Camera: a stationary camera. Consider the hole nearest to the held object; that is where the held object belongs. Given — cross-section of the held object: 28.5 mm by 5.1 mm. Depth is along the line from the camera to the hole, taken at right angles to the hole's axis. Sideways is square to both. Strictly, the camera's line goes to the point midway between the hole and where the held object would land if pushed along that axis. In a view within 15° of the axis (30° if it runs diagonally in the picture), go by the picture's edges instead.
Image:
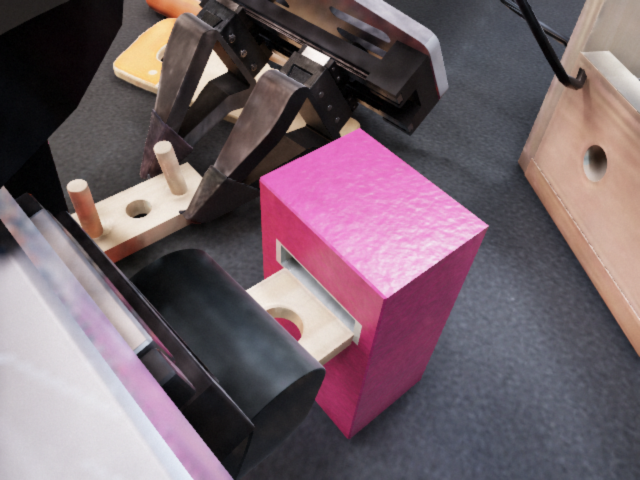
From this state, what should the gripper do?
Tilt the held object's tail end 5 degrees farther from the camera, pivoting on its leading end. Move the held object 0.004 m up in the image. Then slide it straight in.
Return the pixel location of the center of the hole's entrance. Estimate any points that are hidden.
(315, 290)
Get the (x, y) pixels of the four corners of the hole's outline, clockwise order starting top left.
(281, 244), (355, 320), (352, 338), (281, 263)
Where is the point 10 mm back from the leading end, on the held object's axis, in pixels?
(290, 322)
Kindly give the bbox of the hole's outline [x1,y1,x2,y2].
[281, 244, 355, 338]
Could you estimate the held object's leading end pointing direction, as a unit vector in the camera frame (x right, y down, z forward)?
[0.73, -0.43, 0.53]
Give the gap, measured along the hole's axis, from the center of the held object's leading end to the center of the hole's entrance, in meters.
0.002 m
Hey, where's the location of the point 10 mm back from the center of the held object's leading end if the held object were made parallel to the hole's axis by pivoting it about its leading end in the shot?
(289, 323)
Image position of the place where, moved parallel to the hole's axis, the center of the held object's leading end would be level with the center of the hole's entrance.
(323, 300)
